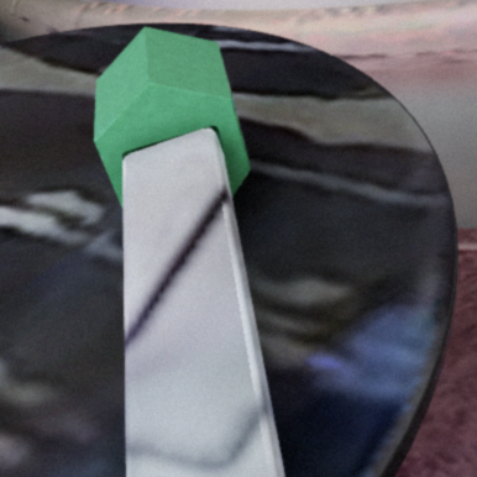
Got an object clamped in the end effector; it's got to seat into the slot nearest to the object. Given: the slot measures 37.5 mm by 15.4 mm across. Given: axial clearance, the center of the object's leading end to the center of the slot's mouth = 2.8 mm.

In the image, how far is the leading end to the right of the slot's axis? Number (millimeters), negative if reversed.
-0.6
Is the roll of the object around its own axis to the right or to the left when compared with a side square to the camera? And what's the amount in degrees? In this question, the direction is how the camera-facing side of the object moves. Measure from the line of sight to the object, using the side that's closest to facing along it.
14.5° left
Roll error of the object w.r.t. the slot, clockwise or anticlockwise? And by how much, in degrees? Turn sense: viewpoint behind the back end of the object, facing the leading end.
2.5° anticlockwise
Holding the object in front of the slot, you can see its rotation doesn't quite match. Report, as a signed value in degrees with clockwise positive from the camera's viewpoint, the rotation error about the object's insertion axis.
-2.5 degrees
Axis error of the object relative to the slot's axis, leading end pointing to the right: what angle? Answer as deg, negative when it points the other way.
0.3
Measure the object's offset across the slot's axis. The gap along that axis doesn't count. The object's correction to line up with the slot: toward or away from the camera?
Away
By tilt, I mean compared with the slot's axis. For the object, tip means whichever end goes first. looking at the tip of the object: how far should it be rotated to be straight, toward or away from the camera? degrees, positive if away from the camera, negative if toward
+1.7°
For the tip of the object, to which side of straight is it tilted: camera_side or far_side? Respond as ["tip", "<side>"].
["tip", "camera_side"]
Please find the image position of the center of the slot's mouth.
(174, 156)
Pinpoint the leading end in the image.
(172, 153)
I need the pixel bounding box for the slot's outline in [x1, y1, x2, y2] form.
[122, 126, 224, 184]
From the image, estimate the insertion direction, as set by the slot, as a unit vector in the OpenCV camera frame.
[-0.07, -0.67, 0.74]
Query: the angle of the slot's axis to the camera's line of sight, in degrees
30.2
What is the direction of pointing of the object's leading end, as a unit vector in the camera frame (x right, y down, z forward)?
[-0.07, -0.69, 0.72]
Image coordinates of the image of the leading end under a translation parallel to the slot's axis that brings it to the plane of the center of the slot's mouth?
(172, 150)
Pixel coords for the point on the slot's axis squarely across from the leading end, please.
(174, 159)
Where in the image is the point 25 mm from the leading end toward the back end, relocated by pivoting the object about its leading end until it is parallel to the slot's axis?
(176, 190)
